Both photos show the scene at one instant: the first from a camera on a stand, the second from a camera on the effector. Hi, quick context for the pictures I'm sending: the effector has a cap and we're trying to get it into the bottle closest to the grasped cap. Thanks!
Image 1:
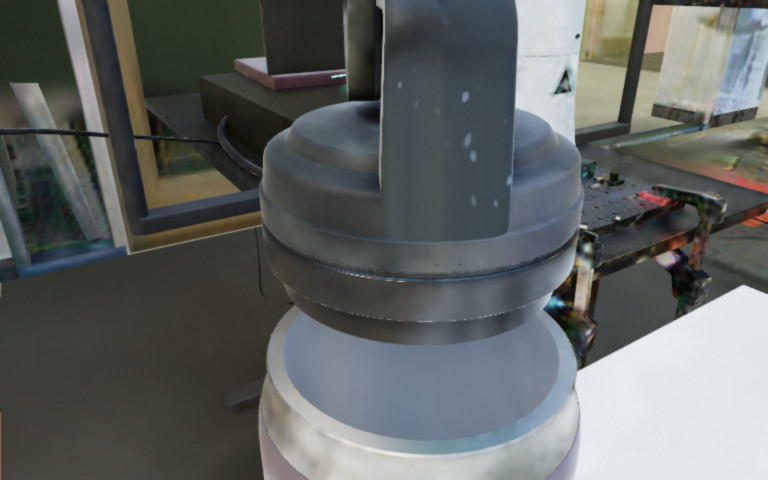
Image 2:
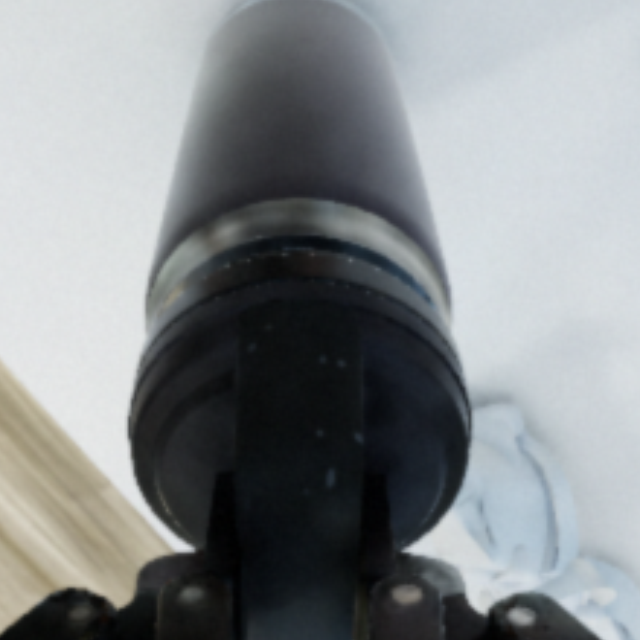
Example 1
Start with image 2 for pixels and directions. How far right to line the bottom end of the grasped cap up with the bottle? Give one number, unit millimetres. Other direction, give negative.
-0.3
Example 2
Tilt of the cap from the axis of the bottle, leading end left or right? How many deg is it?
0°
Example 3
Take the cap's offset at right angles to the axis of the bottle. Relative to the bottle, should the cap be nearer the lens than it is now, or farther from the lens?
Farther
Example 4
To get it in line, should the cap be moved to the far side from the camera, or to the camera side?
To the far side from the camera, 9.8 mm.
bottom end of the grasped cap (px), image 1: (416, 266)
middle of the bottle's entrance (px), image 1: (419, 339)
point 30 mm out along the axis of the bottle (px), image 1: (422, 234)
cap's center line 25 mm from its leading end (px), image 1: (419, 176)
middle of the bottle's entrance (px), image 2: (298, 364)
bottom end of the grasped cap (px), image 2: (300, 372)
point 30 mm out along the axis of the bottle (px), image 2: (299, 441)
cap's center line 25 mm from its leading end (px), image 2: (299, 442)
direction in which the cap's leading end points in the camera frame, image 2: [0.05, -0.65, 0.75]
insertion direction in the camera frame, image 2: [0.04, -0.65, 0.76]
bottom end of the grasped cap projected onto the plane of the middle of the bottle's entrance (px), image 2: (299, 333)
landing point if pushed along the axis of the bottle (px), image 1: (415, 318)
